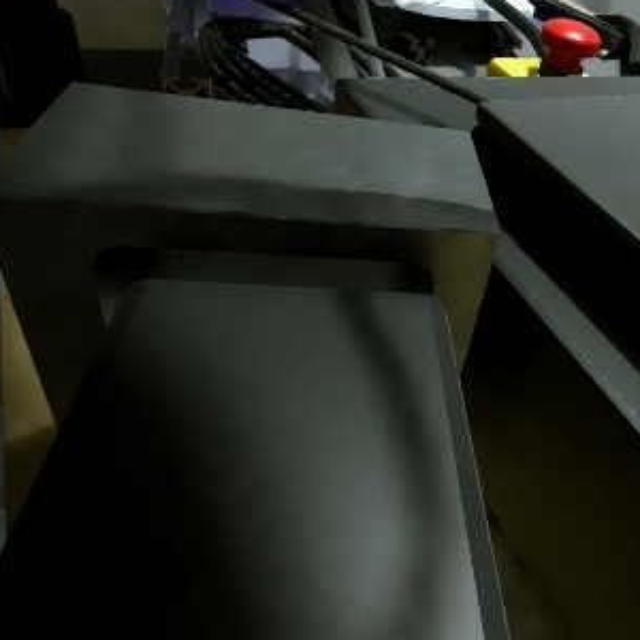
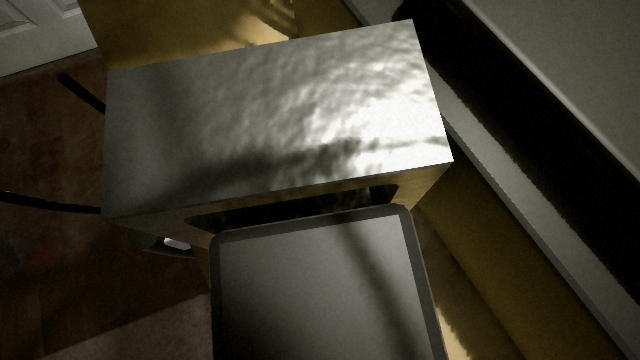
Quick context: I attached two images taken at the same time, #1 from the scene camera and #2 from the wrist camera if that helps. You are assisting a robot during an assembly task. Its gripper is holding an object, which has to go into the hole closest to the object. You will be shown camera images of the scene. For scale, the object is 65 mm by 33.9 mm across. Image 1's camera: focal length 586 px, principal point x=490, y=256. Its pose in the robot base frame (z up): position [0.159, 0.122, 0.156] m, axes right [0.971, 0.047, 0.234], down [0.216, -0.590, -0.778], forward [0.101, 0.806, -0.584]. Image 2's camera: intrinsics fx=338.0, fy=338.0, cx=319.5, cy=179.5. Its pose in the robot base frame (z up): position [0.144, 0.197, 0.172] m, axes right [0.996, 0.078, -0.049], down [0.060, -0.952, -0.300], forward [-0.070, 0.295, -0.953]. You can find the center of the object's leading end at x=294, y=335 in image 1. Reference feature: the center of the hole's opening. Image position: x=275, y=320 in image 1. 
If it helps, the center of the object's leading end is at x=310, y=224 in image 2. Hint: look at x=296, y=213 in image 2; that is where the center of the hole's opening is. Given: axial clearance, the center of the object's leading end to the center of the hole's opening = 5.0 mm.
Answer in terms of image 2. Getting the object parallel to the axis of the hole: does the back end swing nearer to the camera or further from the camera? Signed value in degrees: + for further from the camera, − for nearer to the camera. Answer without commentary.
2.5
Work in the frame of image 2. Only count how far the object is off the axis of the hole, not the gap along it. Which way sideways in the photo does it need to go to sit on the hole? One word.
left
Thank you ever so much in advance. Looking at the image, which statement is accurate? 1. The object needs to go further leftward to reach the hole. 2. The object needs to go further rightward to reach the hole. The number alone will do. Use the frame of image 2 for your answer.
1
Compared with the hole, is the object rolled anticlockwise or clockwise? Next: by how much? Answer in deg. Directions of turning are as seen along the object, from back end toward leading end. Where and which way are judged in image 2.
clockwise, 0.9°
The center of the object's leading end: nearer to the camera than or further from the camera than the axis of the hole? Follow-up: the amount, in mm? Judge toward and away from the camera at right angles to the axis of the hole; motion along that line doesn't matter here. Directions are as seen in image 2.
nearer, 0.8 mm
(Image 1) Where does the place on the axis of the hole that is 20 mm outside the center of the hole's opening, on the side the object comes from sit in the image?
x=265, y=389
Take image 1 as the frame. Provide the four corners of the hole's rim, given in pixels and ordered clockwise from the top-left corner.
x=86, y=243, x=438, y=265, x=414, y=377, x=117, y=375
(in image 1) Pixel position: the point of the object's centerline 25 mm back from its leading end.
x=285, y=425
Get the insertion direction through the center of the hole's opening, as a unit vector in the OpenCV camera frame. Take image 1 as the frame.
[-0.17, -0.62, 0.76]
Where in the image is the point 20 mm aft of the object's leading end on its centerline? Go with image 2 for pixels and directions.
x=319, y=283
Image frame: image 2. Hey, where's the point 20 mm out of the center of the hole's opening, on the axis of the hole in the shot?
x=304, y=270
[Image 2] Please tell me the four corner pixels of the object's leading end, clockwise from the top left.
x=208, y=230, x=405, y=197, x=391, y=220, x=236, y=246
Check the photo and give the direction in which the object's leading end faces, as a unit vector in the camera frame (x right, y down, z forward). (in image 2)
[-0.15, -0.93, 0.35]
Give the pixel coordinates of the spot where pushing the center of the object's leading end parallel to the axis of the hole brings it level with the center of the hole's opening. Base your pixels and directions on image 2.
x=308, y=211
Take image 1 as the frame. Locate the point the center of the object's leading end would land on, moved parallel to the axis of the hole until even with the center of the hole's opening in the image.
x=296, y=320
